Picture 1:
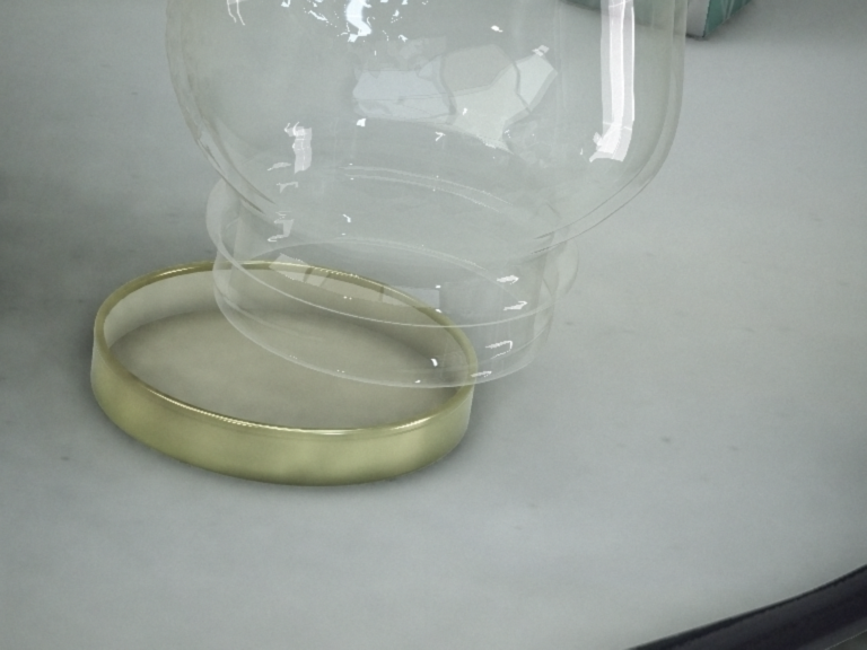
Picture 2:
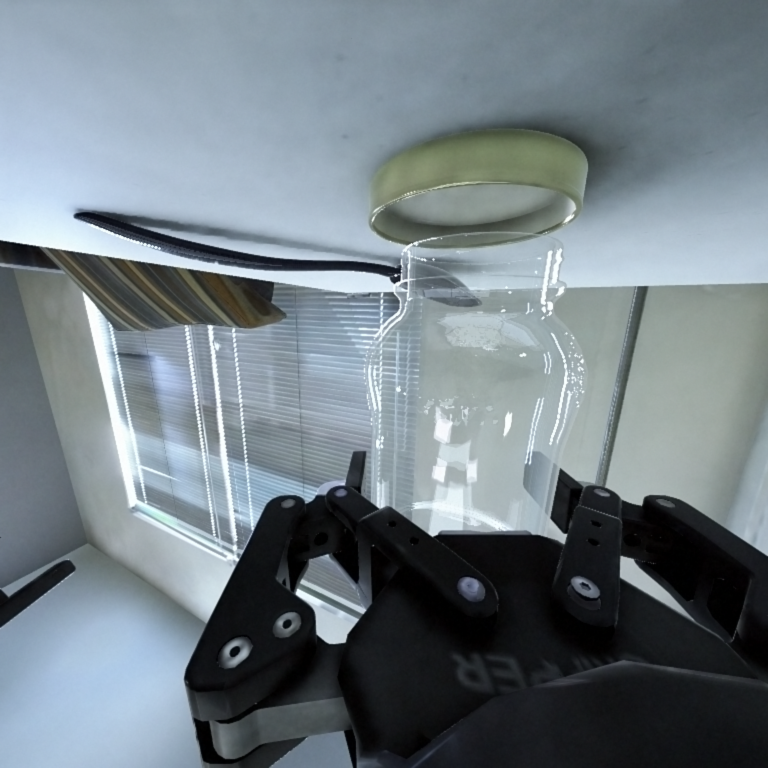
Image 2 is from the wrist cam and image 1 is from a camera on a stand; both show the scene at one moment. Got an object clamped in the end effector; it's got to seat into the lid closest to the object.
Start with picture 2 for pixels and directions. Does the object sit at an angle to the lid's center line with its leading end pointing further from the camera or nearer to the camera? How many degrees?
1° nearer
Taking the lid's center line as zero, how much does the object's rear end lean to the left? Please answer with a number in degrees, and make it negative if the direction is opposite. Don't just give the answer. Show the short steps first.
Leading end at (476, 251)
50 mm back along its center line: (465, 375)
If it were straight, that would be at (466, 375)
The difference has a component of 0.8 px to the left
At about 2.39 px/mm, that's 0.8 / 2.39 = 0.3 mm
Its rear end leans asin(0.3 / 50) = 0° that way
Answer: 0
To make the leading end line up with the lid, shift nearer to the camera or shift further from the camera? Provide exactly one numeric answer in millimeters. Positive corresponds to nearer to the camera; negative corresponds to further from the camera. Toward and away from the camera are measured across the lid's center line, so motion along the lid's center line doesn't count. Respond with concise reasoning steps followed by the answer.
Picture 2: leading end at (476, 251), lid at (465, 226)
Picture 1: leading end at (380, 310), lid at (287, 340)
Let g be the gap along the axis, d the offset away from picture 2's camera, and s the offset to the right in picture 2
s ≈ 4.8 mm
In picture 2 it looks 8.7 mm out along the axis: 0.96 g + 0.27 d - 0.01 s = 8.7
In picture 1 it looks 15.3 mm across the axis (right is positive): 0.99 d - 0.13 s = 15.3
Solving: g = 4.6 mm, d = 16.1 mm
Answer: 16.1
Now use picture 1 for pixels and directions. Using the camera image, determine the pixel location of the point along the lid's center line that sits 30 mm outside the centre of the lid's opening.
(308, 180)
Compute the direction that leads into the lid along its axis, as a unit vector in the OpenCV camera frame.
[-0.14, 0.90, 0.42]
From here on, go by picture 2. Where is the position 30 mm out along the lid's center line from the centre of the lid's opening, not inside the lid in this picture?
(458, 317)
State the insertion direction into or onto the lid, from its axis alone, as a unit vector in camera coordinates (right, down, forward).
[0.02, -0.97, -0.23]
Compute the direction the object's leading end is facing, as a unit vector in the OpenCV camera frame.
[0.02, -0.97, -0.25]
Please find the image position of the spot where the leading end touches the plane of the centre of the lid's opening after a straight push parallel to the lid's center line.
(478, 238)
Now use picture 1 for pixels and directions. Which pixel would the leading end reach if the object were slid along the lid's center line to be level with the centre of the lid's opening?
(377, 334)
